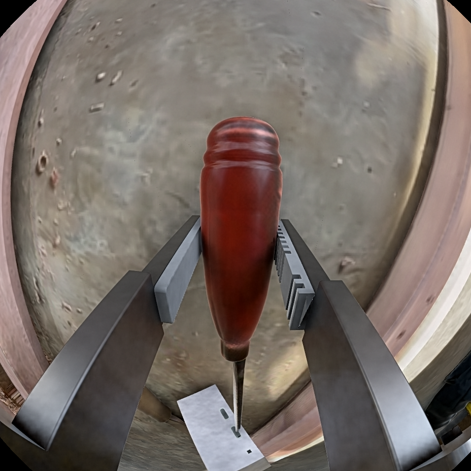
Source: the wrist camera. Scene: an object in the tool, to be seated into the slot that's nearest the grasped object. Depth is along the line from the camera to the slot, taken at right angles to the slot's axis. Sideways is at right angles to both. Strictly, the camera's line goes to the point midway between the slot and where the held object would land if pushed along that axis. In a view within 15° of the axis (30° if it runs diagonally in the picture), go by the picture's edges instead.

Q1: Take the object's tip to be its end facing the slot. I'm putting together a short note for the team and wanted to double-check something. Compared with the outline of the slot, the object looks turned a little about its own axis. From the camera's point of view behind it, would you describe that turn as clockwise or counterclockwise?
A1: Clockwise
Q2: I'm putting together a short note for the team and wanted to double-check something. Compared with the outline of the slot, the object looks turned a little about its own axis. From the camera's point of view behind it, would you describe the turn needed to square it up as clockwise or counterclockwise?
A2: Counterclockwise
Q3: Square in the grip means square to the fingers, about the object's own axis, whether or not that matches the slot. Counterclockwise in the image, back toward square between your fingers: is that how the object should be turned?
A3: No
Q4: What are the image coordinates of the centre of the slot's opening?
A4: (235, 431)
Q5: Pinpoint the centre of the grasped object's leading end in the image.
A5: (237, 431)
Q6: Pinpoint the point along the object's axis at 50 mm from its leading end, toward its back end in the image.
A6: (238, 396)
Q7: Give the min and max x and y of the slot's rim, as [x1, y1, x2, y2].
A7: [231, 426, 240, 437]
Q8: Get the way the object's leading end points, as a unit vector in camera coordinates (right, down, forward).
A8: [-0.03, 0.98, 0.19]
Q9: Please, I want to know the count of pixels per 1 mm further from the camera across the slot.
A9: 1.1
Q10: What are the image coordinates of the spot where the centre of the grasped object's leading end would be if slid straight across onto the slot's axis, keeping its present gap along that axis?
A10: (235, 431)
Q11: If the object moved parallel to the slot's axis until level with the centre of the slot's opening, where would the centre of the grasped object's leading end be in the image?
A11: (237, 431)
